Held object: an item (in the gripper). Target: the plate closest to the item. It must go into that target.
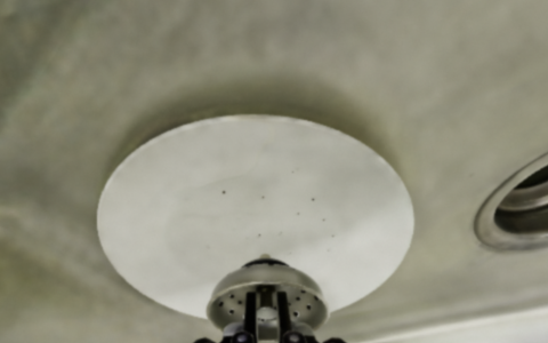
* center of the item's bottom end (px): (264, 255)
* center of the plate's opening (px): (254, 261)
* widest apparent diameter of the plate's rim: 294 px
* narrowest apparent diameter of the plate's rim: 192 px
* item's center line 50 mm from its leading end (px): (266, 315)
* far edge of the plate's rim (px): (255, 321)
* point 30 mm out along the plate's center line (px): (253, 294)
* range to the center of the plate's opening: 22.8 cm
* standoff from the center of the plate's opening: 2.4 mm
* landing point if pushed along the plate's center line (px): (264, 253)
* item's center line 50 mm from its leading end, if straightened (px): (265, 315)

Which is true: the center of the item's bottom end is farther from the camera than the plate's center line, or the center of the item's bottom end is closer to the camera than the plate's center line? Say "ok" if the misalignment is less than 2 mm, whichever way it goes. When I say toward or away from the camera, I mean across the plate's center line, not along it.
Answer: closer

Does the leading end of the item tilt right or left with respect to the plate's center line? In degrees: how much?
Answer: left, 1 degree
